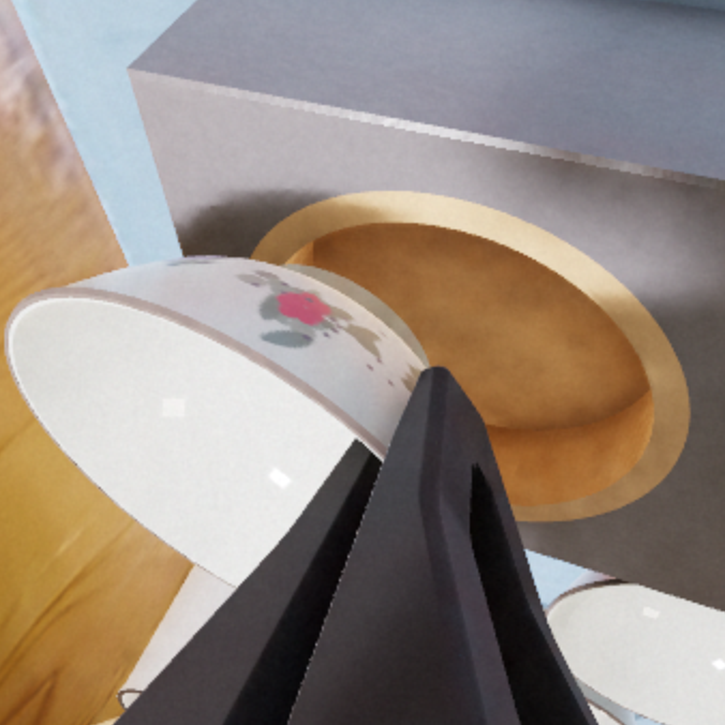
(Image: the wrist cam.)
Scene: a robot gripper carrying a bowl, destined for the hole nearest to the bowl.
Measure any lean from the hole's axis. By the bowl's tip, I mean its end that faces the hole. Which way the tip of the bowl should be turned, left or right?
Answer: It should be turned to the left.
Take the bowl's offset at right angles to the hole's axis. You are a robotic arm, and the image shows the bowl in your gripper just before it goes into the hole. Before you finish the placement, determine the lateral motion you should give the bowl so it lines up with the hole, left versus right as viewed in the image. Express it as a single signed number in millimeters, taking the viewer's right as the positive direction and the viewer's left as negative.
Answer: +22.4 mm
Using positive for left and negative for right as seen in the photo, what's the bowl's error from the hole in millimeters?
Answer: +22.4 mm
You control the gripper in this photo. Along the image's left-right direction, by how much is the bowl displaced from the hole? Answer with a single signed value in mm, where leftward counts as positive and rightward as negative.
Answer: +22.4 mm
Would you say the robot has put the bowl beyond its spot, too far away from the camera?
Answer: No
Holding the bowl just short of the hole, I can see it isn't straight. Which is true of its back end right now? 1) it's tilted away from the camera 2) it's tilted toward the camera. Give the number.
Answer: 1
